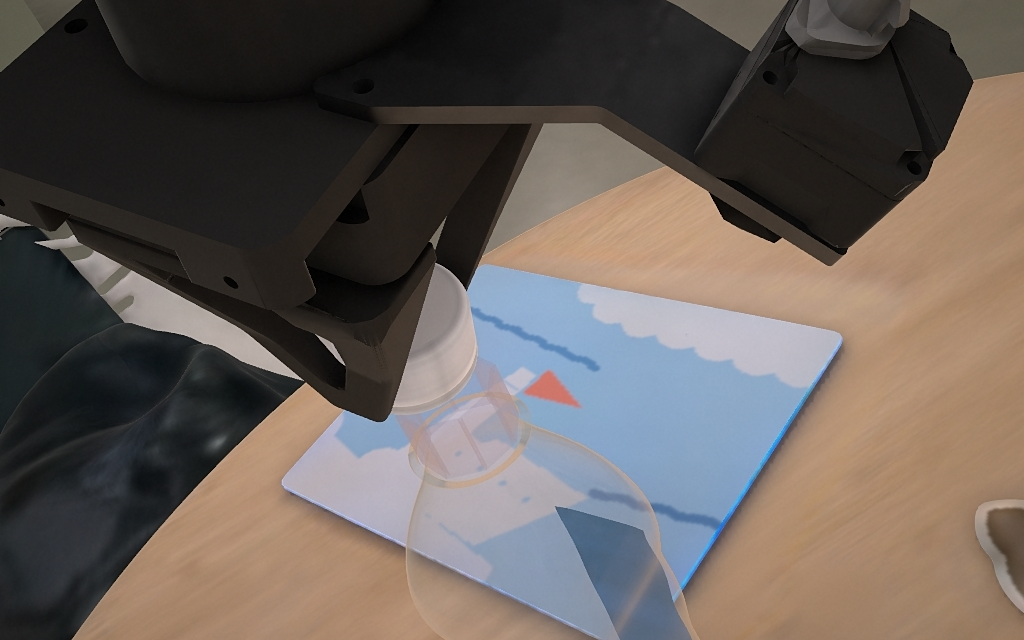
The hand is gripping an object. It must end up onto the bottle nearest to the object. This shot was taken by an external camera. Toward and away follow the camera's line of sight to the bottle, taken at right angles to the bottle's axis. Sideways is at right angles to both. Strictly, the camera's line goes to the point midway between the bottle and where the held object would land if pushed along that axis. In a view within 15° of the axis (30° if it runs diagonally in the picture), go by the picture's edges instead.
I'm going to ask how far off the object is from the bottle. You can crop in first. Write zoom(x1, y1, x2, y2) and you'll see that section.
zoom(300, 300, 530, 530)
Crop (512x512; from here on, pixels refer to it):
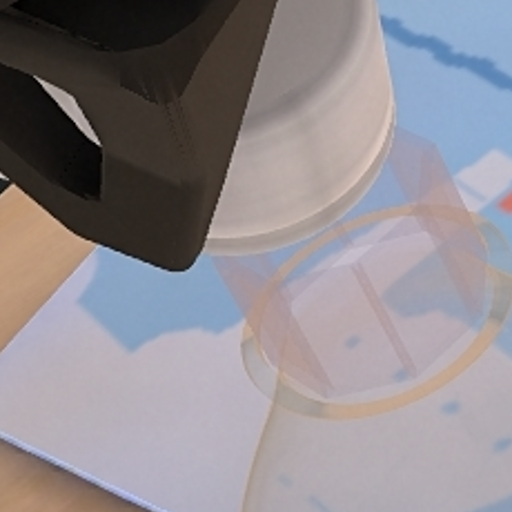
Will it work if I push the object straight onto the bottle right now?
No. Tilt the object's rear end 8 degrees left and 19 degrees away from the camera, pivoting on its leading end. Move the object 4.0 mm right and 3.6 mm toward the camera. Then slide it straight on.
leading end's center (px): (249, 141)
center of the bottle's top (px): (323, 201)
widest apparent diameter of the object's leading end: 292 px
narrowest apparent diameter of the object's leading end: 229 px
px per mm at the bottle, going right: 9.2
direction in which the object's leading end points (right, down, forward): [0.09, 0.62, 0.78]
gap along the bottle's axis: 9.1 mm
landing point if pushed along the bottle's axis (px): (282, 201)
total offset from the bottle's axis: 5.4 mm
